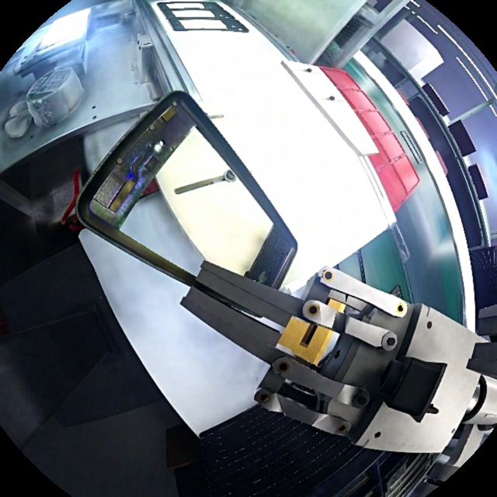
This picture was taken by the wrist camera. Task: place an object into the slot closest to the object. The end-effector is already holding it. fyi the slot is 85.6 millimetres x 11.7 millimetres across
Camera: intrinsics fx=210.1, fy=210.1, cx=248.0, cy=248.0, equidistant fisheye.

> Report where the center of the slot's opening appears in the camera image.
(317, 317)
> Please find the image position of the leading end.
(280, 281)
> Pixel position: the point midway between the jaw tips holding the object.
(201, 287)
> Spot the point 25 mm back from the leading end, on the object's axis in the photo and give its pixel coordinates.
(269, 271)
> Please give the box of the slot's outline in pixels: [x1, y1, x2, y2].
[301, 290, 332, 344]
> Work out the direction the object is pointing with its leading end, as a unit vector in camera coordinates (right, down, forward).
[0.49, 0.46, 0.74]
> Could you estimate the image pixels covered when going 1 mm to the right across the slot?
0.7
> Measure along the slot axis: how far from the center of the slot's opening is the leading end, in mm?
Hard to tell from this far: roughly 105 to 138 mm. A closer look would help.
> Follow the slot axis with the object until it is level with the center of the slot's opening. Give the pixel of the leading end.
(314, 316)
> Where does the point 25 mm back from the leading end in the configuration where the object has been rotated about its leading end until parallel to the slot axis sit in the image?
(269, 269)
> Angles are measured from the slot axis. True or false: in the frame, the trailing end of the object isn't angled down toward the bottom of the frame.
False
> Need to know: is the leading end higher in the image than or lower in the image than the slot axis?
Higher
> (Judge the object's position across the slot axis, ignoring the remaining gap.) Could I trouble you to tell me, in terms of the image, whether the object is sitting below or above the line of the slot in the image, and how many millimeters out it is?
Above, 3 mm
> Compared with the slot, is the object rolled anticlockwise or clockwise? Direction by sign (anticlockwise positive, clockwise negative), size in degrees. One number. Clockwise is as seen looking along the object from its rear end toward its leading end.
-1
